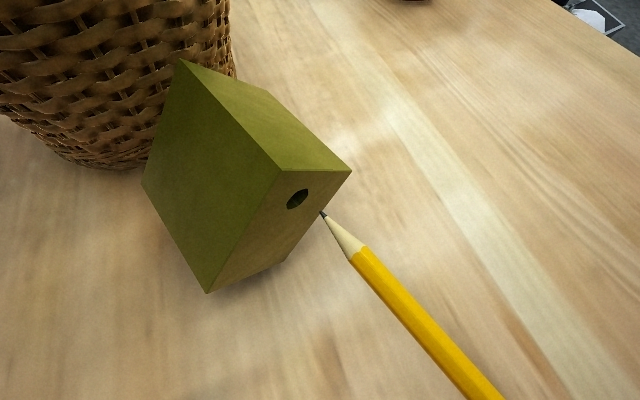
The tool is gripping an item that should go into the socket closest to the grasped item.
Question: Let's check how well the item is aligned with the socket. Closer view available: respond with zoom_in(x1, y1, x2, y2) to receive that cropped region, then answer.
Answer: zoom_in(240, 140, 390, 290)
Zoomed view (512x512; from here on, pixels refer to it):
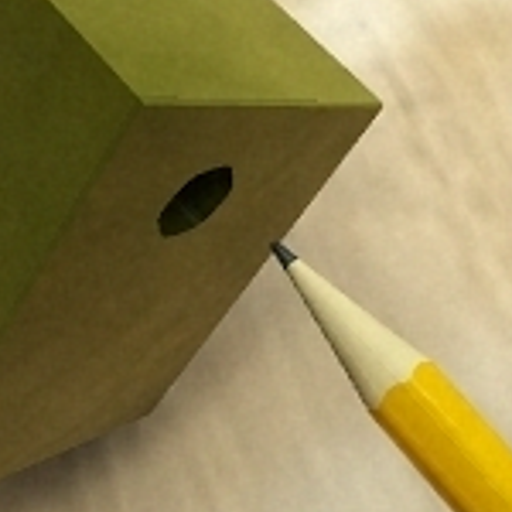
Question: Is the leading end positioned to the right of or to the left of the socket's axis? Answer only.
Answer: right
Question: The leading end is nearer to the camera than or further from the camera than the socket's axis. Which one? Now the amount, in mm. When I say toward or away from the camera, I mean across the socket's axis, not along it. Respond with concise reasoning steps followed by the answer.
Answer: Leading end at (271, 241), socket at (196, 202)
Gap along the axis ≈ 6.2 mm
Pushed straight in, it lands at (231, 197)
Its miss has a component of 20.1 px further from the camera
Scale that way ≈ 4.15 px/mm
Offset = 20.1 / 4.15 = 4.8 mm
Answer: further, 4.8 mm
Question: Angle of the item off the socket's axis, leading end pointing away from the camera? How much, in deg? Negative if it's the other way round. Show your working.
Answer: If it were straight, the item would be seen about 71° from end-on
It's seen about 74° from end-on
Its tail end leans 74 - 71 = 3° further from the camera, so its leading end points nearer to the camera
Answer: -3
